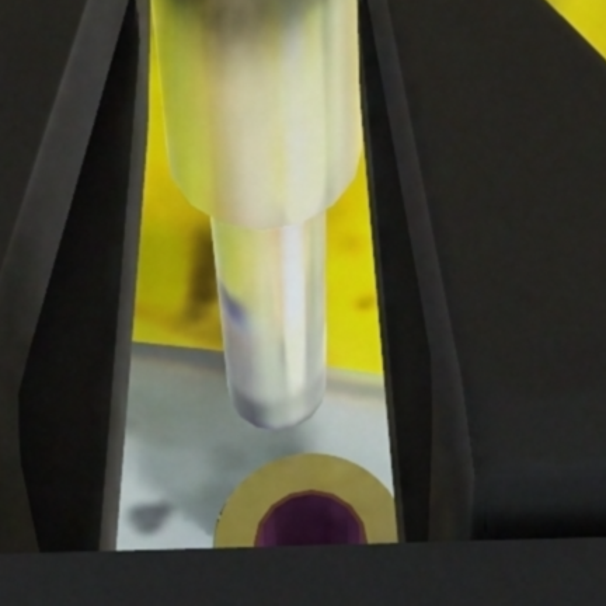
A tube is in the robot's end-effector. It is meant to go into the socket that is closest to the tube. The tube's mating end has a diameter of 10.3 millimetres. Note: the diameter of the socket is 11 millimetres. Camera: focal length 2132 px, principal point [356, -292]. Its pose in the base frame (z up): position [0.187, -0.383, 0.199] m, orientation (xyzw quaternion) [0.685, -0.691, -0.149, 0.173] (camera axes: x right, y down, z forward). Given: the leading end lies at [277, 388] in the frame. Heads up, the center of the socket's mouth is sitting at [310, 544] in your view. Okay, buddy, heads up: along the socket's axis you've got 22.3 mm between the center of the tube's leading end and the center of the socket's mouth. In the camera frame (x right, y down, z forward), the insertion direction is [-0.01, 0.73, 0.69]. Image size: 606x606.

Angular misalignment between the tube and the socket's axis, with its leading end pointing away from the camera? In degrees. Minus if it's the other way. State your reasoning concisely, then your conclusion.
If it were straight, the tube would be seen about 29° from end-on
It's seen about 30° from end-on
Its tail end leans 30 - 29 = 1° away from the camera, so its leading end points towards the camera
Answer: -1
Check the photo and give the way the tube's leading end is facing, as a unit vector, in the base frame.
[-0.96, -0.01, -0.27]
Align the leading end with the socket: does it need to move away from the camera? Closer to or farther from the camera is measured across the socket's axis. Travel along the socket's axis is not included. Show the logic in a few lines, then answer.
Leading end at [277, 388], socket at [310, 544]
Gap along the axis ≈ 22.3 mm
Pushed straight in, it lands at [280, 491]
Its miss has a component of 53.5 px away from the camera
Scale that way ≈ 8.91 px/mm
Offset = 53.5 / 8.91 = 6.0 mm
Answer: No
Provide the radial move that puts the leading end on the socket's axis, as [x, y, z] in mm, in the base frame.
[-1.8, -3.2, 5.7]
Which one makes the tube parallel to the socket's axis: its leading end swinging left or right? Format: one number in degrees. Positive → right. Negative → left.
-1
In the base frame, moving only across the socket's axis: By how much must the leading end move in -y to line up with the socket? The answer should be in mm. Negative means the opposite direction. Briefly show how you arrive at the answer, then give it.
Move right ≈ 3.2 mm, along [0.00, -1.00, -0.01]
Move away from the camera ≈ -6.0 mm, along [0.30, 0.01, -0.96]
y: 3.2 × -1.0 + -6.0 × 0.01 = -3.3 mm
Answer: +3.3
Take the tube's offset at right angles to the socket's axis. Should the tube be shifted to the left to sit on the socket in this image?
No
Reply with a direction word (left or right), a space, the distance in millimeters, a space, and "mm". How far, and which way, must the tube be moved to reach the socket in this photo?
right 3.2 mm
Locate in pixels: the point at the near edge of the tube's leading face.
[277, 433]
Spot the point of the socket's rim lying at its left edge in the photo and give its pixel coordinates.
[258, 545]
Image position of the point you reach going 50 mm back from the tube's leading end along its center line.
[261, 83]
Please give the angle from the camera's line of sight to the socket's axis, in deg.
25°
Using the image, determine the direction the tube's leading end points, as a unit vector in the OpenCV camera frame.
[0.00, 0.74, 0.67]
